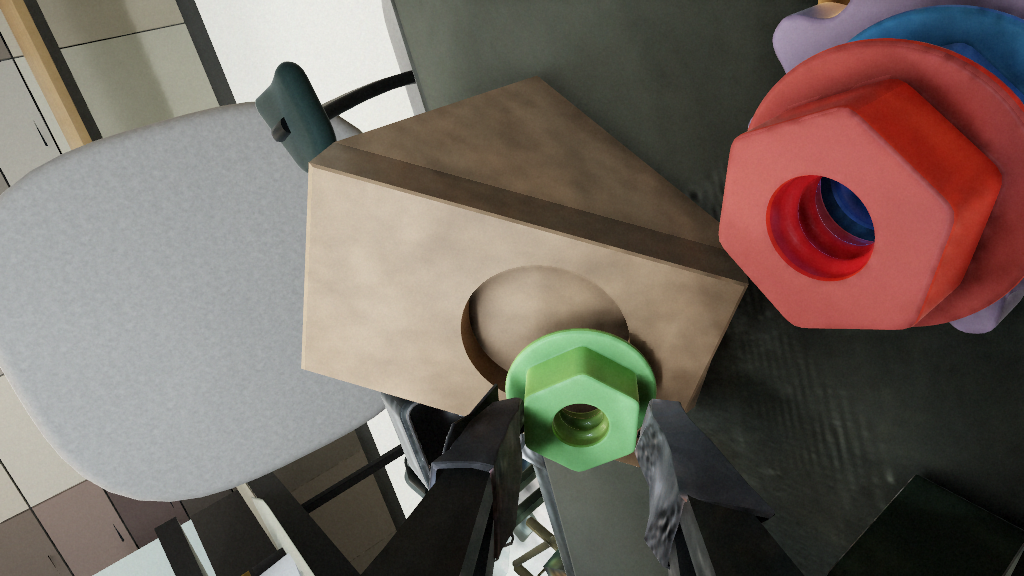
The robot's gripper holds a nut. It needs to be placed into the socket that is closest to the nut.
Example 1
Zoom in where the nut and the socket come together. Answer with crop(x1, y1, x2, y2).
crop(350, 96, 830, 576)
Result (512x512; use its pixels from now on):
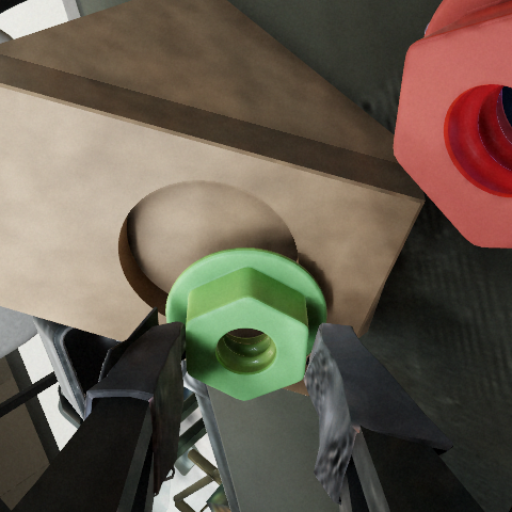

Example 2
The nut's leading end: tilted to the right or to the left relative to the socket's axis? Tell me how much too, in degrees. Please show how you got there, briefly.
Leading end at (245, 312)
10 mm back along its center line: (245, 342)
If it were straight, that would be at (240, 343)
The difference has a component of 4.9 px to the right
At about 4.9 px/mm, that's 4.9 / 4.9 = 1.0 mm
Its tail end leans asin(1.0 / 10) = 6° that way, so its leading end points to the left
=> left, 6°

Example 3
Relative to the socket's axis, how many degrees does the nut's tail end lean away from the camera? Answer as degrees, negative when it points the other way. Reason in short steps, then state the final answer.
Leading end at (245, 312)
10 mm back along its center line: (245, 342)
If it were straight, that would be at (240, 343)
The difference has a component of 1.7 px nearer to the camera
At about 3.63 px/mm, that's 1.7 / 3.63 = 0.5 mm
Its tail end leans asin(0.5 / 10) = 3° that way, so its leading end points further from the camera
=> -3

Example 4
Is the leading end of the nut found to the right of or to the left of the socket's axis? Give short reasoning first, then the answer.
Leading end at (245, 312), socket at (206, 259)
Gap along the axis ≈ 5.2 mm
Pushed straight in, it lands at (247, 297)
Its miss has a component of 47.9 px to the right
Scale that way ≈ 4.53 px/mm
Offset = 47.9 / 4.53 = 10.6 mm
=> right

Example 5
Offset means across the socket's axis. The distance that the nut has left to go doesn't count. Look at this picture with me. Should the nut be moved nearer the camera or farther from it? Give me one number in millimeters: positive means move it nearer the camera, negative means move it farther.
+7.9 mm
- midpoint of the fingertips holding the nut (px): (245, 332)
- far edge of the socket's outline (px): (194, 327)
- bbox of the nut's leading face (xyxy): [166, 245, 326, 371]
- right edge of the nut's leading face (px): (324, 323)
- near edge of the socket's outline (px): (219, 182)
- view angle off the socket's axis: 37°
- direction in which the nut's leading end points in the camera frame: [0.08, -0.49, 0.87]
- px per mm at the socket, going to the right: 4.6
